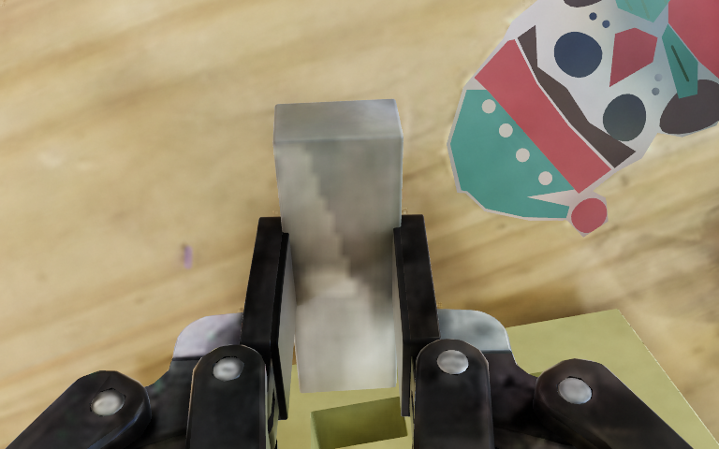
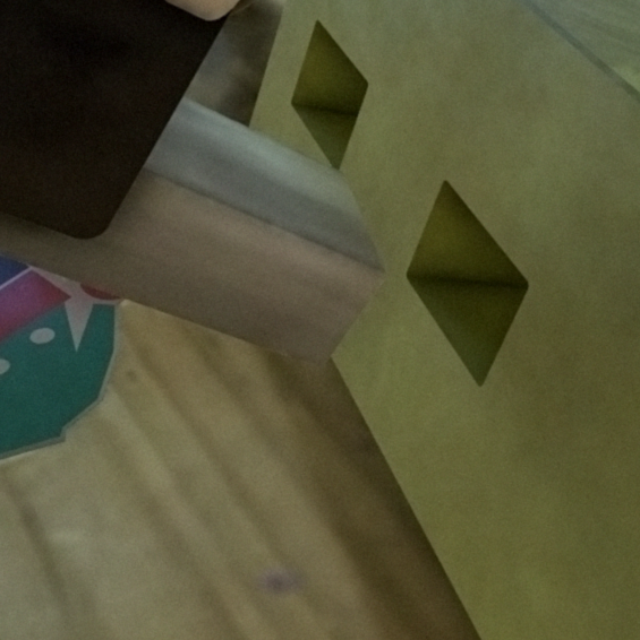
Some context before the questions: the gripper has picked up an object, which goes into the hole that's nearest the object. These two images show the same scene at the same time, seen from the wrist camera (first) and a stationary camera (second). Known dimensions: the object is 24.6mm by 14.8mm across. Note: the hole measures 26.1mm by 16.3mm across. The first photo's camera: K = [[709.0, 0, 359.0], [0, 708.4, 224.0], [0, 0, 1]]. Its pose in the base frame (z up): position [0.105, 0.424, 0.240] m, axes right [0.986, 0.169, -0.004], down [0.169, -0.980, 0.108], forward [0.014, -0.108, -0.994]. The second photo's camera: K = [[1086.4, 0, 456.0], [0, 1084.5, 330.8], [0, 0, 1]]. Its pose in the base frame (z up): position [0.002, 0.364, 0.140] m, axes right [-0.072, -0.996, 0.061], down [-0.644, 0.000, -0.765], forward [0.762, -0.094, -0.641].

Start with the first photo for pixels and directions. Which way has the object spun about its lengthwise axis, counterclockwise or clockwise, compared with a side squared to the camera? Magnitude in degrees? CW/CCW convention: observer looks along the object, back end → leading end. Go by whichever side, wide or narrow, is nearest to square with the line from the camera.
counterclockwise, 1 degree
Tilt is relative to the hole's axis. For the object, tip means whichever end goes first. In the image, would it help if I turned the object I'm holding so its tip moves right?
Yes
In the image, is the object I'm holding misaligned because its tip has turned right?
No
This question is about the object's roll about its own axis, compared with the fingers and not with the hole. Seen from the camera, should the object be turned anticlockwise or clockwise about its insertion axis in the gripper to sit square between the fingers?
Clockwise
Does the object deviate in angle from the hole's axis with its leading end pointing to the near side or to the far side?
far side
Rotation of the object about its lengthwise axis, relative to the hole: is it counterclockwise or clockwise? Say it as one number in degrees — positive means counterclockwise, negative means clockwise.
-1
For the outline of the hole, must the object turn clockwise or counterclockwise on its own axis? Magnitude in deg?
counterclockwise, 1 degree
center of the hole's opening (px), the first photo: (357, 423)
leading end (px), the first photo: (346, 368)
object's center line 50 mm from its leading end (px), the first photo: (340, 219)
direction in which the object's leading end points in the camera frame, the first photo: [0.01, 0.78, 0.63]
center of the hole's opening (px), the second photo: (462, 279)
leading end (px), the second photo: (334, 266)
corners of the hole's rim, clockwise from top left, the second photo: (444, 177), (530, 284), (480, 389), (405, 275)
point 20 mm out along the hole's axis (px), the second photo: (325, 266)
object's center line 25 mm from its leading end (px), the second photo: (145, 187)
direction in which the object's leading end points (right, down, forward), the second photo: [0.78, 0.32, 0.54]
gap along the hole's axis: 19 mm
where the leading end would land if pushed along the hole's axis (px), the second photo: (461, 278)
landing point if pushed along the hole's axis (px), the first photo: (358, 423)
